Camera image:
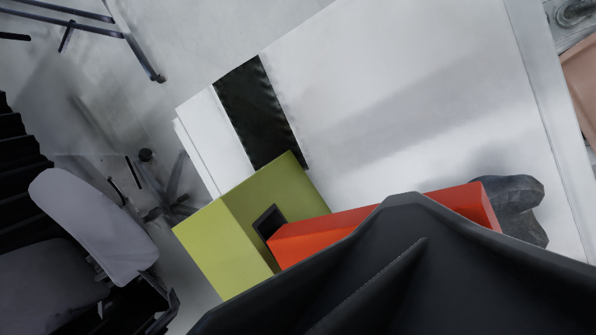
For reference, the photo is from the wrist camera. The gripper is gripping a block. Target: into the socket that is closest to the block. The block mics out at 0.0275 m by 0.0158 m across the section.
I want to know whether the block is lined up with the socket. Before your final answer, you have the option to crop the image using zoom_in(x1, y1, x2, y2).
zoom_in(150, 135, 350, 335)
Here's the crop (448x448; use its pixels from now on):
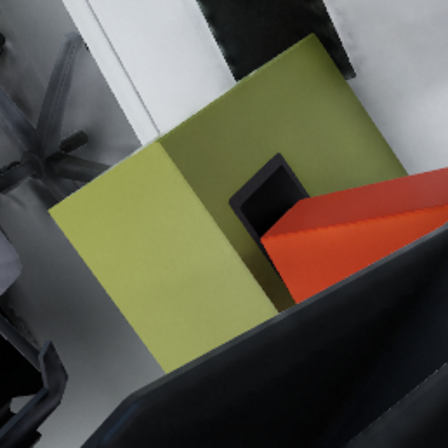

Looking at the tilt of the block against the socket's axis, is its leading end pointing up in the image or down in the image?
up

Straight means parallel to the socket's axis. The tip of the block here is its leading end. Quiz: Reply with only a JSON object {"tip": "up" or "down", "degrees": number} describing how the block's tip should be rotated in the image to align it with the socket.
{"tip": "down", "degrees": 8.7}

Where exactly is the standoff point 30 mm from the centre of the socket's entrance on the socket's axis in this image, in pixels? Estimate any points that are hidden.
(390, 200)

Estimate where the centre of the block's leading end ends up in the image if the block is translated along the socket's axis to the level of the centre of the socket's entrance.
(282, 278)

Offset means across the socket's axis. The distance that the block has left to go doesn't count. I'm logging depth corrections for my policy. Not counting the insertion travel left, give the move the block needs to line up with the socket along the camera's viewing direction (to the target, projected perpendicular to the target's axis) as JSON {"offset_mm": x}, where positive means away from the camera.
{"offset_mm": 10}

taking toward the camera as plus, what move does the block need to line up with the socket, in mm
-10 mm

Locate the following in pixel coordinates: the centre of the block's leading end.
(307, 269)

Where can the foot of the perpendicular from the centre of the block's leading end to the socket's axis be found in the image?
(322, 227)

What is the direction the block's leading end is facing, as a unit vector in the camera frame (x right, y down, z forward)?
[-0.73, 0.29, 0.62]

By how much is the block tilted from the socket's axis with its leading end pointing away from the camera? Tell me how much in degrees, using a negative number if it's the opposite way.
3.9

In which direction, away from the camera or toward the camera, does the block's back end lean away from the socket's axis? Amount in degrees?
toward, 3.9°

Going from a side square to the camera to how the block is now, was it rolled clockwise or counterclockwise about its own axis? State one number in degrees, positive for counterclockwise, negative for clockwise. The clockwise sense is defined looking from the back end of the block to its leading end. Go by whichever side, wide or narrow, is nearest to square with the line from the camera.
32.6

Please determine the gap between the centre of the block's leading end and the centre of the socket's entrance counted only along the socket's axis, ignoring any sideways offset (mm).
9 mm

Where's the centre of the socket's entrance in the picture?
(298, 237)

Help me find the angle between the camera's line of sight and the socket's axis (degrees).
48.0°

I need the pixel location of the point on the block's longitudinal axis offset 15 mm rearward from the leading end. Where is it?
(357, 263)
